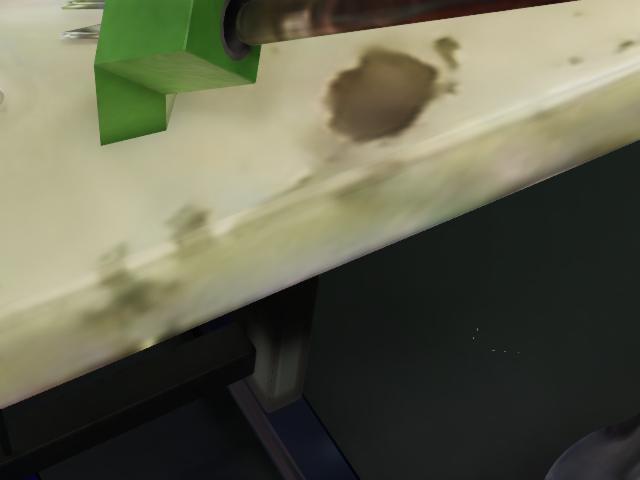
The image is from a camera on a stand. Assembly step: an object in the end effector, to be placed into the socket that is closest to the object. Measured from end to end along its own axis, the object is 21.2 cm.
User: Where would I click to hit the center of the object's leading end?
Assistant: (243, 22)
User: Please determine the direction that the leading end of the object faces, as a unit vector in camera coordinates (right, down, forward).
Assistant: [-0.69, -0.04, 0.72]
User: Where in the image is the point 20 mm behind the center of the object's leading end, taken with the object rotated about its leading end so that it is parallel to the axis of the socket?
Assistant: (302, 12)
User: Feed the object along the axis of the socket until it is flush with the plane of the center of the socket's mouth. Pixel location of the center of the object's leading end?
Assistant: (237, 23)
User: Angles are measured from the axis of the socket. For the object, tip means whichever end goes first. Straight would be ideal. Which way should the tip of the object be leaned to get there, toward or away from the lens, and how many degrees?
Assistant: Toward the lens, 6°
